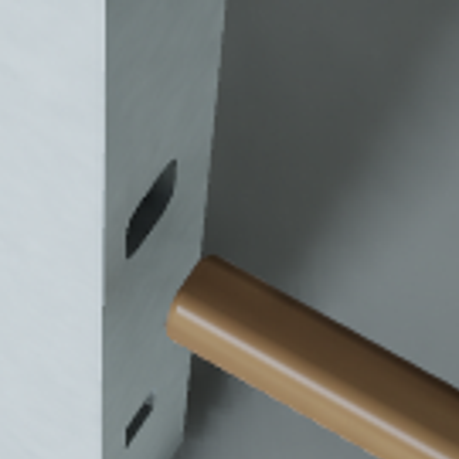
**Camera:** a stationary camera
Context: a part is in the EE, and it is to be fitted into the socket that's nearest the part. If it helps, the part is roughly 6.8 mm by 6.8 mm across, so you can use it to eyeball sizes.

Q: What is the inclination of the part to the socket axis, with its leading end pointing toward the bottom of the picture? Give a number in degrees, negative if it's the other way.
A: -1
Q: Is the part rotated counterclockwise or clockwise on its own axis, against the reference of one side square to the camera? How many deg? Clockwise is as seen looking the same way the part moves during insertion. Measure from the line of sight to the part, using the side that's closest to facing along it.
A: 27° clockwise
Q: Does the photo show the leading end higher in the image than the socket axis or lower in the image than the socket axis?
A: Lower
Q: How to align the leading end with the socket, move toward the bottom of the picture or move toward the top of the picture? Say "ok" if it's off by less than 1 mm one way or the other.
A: Up
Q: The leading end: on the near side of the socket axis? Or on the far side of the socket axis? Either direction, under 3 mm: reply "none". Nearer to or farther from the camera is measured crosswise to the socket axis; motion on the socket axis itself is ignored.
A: none
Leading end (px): (183, 291)
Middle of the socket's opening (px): (151, 209)
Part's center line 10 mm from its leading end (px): (292, 352)
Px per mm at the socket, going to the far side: 2.9
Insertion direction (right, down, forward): [-0.82, -0.47, 0.32]
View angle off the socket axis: 76°
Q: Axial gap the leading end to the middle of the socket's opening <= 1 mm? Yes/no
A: No
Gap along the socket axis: 6 mm
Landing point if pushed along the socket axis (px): (121, 257)
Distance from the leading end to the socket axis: 5 mm
